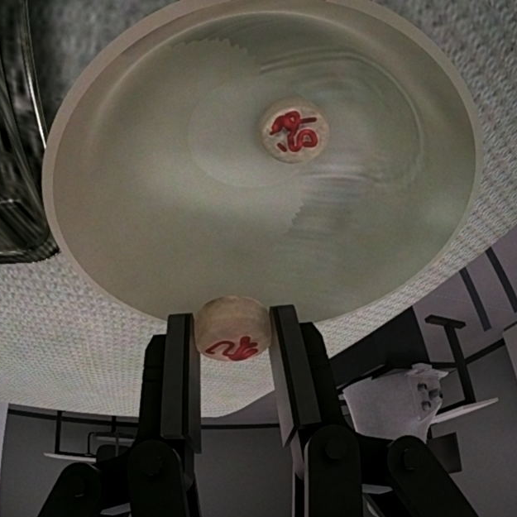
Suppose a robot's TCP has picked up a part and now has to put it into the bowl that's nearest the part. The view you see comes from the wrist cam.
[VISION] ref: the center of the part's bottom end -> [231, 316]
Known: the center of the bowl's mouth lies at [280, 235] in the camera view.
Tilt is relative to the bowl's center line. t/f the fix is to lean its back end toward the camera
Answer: false

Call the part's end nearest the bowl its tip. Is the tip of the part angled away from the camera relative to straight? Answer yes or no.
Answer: yes

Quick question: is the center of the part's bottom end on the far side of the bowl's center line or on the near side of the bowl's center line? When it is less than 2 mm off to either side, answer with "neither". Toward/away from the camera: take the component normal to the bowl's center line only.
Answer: Far side

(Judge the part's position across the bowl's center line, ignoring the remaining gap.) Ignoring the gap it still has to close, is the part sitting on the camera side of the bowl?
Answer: No

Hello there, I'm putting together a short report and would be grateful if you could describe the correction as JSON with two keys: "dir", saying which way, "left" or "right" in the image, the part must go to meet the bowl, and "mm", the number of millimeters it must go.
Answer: {"dir": "right", "mm": 17.2}

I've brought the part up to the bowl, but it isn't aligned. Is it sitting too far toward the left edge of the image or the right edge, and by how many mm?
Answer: The left edge, 17.2 mm

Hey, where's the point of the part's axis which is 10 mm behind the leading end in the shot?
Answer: [233, 343]

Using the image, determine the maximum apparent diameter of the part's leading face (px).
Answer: 74

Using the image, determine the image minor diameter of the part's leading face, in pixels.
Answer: 43

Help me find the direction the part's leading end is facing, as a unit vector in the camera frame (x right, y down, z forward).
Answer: [-0.05, -0.81, 0.58]

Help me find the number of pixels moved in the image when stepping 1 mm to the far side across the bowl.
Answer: 2.5

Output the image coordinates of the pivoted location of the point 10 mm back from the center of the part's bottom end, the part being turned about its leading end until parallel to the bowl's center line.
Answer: [233, 345]

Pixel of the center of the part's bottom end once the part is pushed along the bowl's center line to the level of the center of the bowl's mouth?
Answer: [230, 297]
